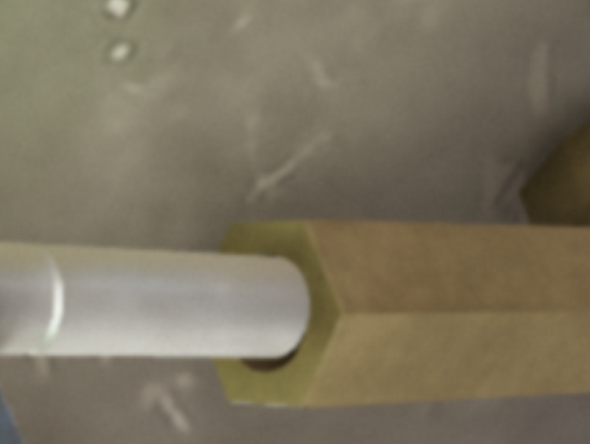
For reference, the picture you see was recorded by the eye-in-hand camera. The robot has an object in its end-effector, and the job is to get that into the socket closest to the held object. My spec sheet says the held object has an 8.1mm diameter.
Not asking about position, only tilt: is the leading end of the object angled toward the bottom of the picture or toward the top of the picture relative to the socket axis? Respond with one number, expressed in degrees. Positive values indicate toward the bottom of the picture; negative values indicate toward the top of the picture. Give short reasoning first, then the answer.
Leading end at (281, 307)
20 mm back along its center line: (82, 301)
If it were straight, that would be at (86, 309)
The difference has a component of 7.8 px toward the top of the picture
At about 13.58 px/mm, that's 7.8 / 13.58 = 0.6 mm
Its tail end leans asin(0.6 / 20) = 2° that way, so its leading end points toward the bottom of the picture
Answer: 2

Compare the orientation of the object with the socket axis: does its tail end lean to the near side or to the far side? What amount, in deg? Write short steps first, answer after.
If it were straight, the object would be seen about 46° from end-on
It's seen about 47° from end-on
Its tail end leans 47 - 46 = 1° to the far side, so its leading end points to the near side
Answer: Far side, 1 deg

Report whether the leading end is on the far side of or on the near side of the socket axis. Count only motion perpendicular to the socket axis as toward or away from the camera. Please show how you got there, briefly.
Leading end at (281, 307), socket at (264, 312)
Gap along the axis ≈ 4.2 mm
Pushed straight in, it lands at (318, 306)
Its miss has a component of 53.9 px to the near side
Scale that way ≈ 8.58 px/mm
Offset = 53.9 / 8.58 = 6.3 mm
Answer: Near side

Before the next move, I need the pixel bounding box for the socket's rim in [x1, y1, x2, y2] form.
[224, 253, 307, 371]

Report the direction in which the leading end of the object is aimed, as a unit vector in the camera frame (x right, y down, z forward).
[0.79, 0.00, 0.61]

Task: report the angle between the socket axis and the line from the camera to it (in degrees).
46 deg
